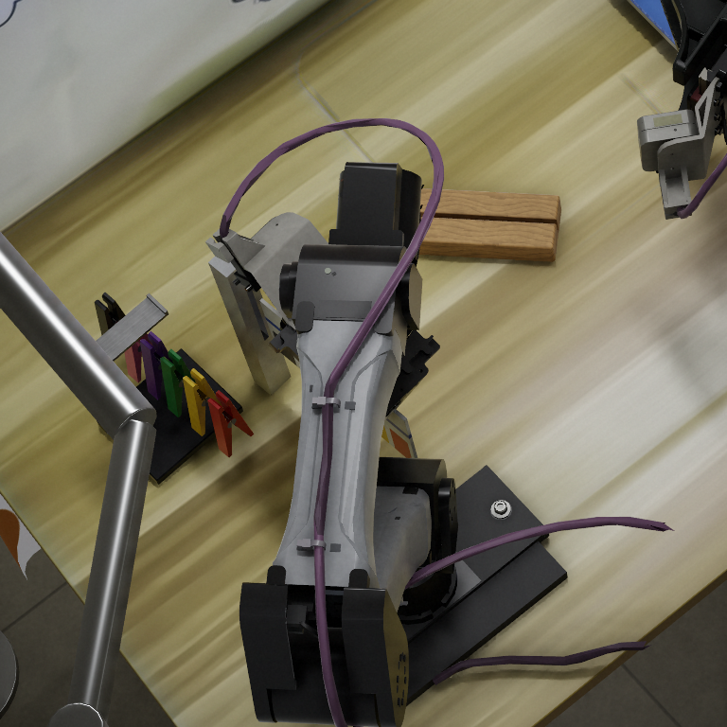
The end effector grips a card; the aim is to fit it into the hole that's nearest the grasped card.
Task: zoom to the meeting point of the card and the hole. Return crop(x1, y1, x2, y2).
crop(220, 240, 450, 470)
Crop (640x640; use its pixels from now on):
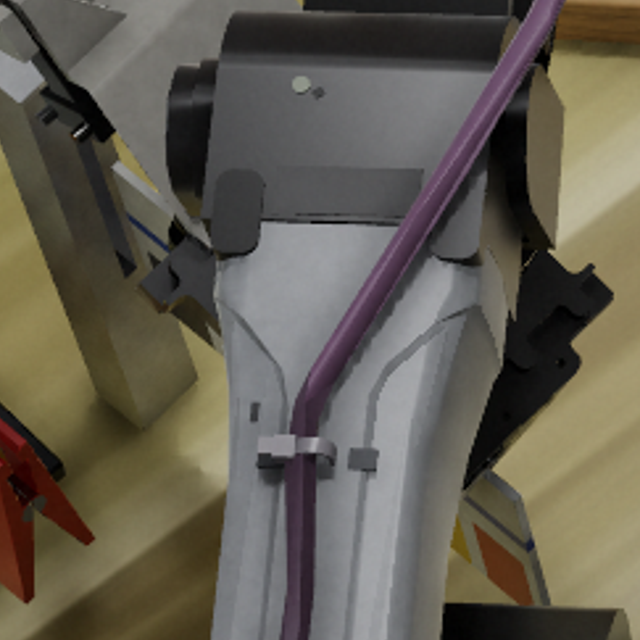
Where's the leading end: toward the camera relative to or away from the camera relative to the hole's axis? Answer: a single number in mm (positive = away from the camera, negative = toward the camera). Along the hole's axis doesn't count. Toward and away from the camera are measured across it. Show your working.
Leading end at (138, 232), hole at (105, 203)
Gap along the axis ≈ 6.1 mm
Pushed straight in, it lands at (122, 219)
Its miss has a component of 23.0 px away from the camera
Scale that way ≈ 1.64 px/mm
Offset = 23.0 / 1.64 = 14.0 mm
Answer: 14.0
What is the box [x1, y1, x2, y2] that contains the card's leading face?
[110, 159, 165, 302]
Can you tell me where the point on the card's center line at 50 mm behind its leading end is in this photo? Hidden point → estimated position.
(266, 339)
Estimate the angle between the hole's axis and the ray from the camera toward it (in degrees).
63°
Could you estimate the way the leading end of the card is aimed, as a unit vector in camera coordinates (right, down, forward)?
[-0.71, -0.58, 0.40]
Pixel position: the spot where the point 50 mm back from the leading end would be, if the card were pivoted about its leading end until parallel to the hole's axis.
(266, 337)
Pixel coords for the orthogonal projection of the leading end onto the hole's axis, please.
(121, 216)
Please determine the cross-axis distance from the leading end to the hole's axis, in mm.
14.0 mm
